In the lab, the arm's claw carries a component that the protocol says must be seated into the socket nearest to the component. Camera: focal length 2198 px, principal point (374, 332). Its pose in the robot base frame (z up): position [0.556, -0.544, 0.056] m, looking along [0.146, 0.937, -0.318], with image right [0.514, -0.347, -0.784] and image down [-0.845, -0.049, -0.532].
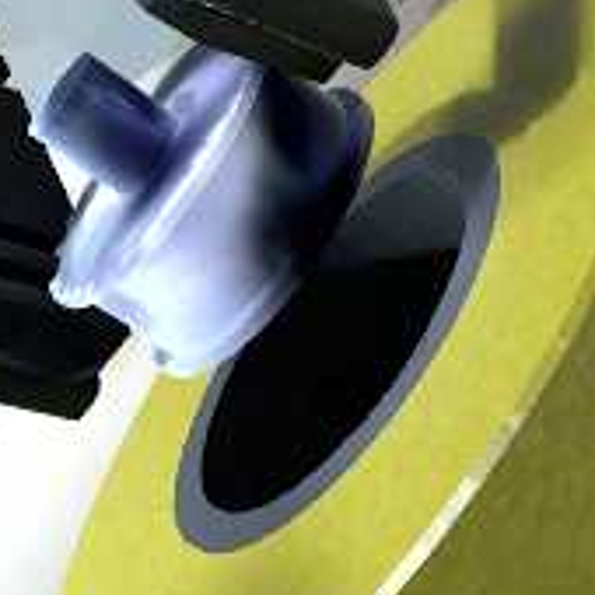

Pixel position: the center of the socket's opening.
(326, 338)
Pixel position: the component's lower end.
(264, 235)
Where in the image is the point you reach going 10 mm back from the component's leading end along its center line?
(133, 147)
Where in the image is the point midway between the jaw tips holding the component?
(125, 197)
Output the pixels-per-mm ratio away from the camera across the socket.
4.8
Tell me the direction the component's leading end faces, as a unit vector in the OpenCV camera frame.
[0.78, 0.52, 0.34]
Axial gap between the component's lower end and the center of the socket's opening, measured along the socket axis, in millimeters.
7.1 mm
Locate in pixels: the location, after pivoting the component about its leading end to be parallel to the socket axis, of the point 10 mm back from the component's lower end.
(133, 146)
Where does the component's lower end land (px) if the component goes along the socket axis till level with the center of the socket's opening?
(353, 296)
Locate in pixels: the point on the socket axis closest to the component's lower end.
(237, 278)
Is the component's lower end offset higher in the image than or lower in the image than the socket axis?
Higher
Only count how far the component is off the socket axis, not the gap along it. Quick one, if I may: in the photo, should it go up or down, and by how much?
Down, 3.2 mm
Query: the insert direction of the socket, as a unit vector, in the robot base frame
[0.00, 0.00, -1.00]
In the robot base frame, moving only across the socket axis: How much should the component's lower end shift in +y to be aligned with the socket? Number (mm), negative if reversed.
0.1
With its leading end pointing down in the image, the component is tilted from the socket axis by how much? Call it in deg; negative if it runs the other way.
-1
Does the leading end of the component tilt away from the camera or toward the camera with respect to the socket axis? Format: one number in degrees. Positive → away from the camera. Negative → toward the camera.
1
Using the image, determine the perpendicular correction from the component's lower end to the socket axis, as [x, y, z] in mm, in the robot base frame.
[-3.2, 0.1, 0.0]
